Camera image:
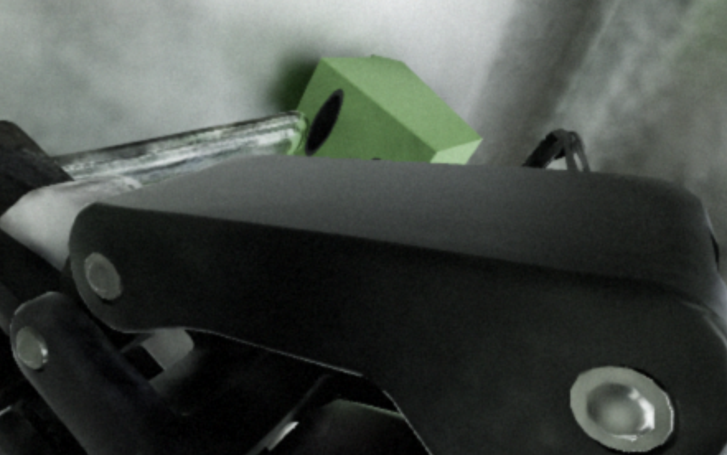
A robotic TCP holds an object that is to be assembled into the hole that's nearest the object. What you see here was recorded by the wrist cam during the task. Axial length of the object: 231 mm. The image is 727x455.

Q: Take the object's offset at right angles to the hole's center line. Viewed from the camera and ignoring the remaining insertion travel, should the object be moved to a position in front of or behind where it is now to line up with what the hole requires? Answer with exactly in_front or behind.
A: behind

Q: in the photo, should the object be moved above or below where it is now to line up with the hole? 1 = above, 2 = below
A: 1

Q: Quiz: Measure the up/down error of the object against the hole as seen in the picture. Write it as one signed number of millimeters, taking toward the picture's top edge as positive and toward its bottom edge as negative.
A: -3.9 mm

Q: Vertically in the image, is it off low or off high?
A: Low
